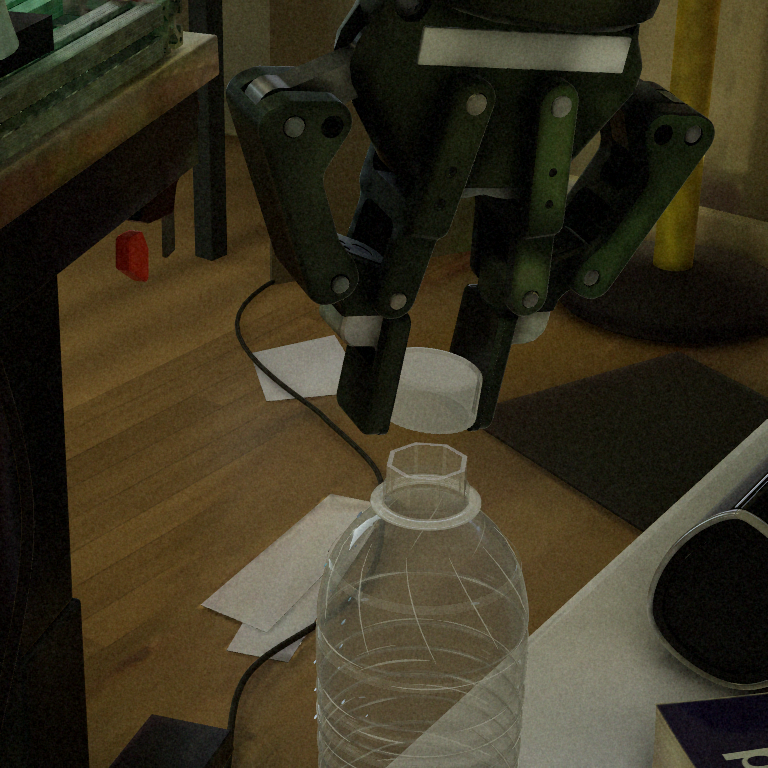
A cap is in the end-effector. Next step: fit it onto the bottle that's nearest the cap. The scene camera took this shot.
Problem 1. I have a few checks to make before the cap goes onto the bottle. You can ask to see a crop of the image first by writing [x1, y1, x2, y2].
[330, 340, 510, 520]
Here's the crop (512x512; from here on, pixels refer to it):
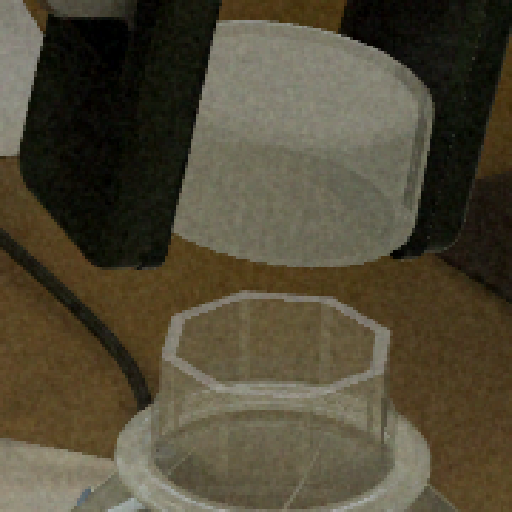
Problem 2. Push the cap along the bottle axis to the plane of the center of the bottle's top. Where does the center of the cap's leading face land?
(266, 331)
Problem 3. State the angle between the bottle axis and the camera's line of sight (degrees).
62.3°
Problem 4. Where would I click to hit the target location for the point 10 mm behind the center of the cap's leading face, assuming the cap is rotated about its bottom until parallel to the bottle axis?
(273, 109)
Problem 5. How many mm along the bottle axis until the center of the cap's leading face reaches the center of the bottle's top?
14.7 mm
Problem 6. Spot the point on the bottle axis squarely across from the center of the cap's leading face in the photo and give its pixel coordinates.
(280, 212)
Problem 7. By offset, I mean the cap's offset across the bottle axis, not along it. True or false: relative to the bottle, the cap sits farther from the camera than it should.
True
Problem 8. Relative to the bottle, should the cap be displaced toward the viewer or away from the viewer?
Toward the viewer
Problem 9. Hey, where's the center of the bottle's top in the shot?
(276, 344)
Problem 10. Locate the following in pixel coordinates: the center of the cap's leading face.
(270, 200)
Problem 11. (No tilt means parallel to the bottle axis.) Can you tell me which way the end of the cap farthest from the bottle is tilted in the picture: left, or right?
Right
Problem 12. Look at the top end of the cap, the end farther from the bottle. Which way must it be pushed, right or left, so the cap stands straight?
Left
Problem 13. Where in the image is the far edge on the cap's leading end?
(272, 138)
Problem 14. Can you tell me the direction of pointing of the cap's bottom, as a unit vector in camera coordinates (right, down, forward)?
[-0.15, 0.89, 0.42]
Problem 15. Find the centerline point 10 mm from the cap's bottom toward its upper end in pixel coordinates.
(287, 110)
